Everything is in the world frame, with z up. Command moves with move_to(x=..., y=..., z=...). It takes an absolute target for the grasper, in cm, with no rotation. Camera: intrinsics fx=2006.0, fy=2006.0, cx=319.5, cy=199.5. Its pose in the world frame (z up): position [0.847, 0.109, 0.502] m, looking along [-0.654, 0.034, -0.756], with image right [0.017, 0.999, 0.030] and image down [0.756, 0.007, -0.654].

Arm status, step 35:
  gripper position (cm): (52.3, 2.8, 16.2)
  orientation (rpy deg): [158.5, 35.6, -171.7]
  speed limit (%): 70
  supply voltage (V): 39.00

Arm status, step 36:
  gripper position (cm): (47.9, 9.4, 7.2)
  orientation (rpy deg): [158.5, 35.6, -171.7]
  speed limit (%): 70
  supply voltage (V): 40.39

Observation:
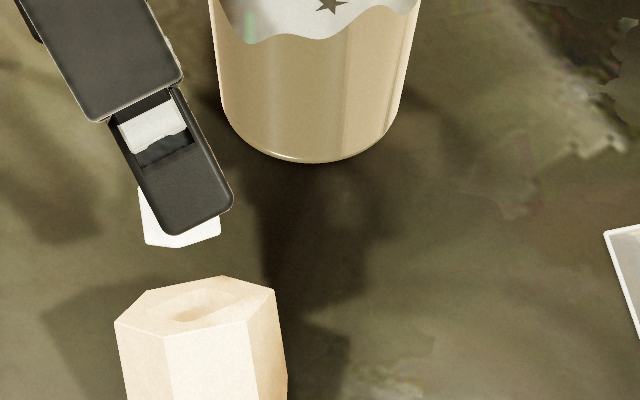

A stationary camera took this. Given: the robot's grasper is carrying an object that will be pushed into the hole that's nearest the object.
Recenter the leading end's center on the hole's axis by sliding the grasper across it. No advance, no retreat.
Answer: move_to(x=47.9, y=9.4, z=7.2)
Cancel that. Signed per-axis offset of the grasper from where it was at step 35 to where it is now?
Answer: (-4.4, 6.6, -9.0)
